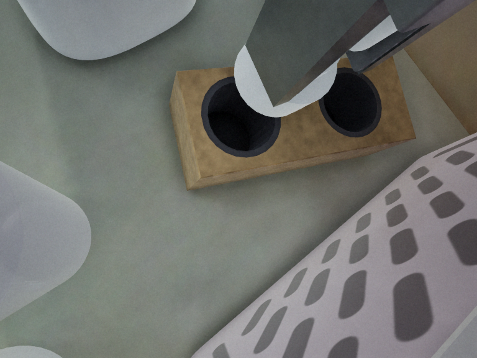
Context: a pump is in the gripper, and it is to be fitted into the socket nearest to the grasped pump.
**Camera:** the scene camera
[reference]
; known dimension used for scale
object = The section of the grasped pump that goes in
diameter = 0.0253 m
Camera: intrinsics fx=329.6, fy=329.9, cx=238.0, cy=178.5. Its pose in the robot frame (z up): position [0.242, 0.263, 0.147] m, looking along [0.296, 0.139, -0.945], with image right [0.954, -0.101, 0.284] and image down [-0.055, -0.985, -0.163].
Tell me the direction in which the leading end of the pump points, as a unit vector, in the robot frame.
[-0.03, 0.08, -1.00]
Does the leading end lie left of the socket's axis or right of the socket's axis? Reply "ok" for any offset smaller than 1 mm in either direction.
Right
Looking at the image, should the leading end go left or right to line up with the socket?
Left
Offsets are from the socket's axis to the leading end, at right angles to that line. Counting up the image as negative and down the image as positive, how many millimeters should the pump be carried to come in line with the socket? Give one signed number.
+3.2 mm
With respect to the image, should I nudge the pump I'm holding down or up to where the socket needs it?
down
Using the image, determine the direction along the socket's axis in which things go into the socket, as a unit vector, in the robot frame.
[0.00, 0.00, -1.00]
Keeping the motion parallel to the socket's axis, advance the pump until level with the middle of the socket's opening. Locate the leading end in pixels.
(246, 108)
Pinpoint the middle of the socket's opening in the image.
(242, 116)
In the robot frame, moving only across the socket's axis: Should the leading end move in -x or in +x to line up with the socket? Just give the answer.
-x
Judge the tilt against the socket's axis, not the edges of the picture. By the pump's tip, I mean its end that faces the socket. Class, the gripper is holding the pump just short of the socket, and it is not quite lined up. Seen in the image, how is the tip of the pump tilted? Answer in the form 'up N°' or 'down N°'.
up 4°
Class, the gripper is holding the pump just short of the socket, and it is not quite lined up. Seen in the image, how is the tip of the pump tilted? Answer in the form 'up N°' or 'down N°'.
up 4°
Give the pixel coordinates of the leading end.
(272, 77)
